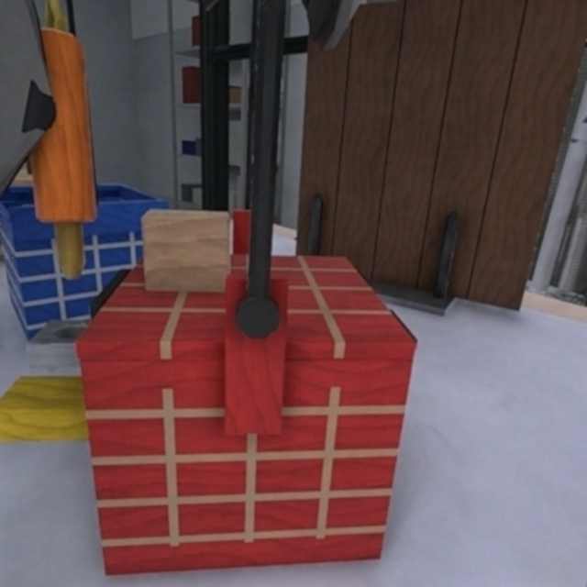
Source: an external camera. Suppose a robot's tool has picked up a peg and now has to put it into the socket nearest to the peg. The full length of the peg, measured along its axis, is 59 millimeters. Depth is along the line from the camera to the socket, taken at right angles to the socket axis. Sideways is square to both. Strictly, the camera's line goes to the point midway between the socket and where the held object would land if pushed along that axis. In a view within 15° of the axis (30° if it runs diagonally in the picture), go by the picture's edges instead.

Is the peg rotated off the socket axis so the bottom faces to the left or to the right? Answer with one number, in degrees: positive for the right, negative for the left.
-1

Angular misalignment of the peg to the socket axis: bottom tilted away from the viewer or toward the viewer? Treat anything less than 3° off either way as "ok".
toward

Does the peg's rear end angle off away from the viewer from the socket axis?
yes
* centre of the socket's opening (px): x=72, y=331
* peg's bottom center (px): x=73, y=278
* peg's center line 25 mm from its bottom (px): x=64, y=181
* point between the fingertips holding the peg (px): x=78, y=120
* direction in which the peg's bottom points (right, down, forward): [0.00, 0.98, 0.19]
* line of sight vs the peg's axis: 82°
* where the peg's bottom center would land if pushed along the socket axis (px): x=79, y=330
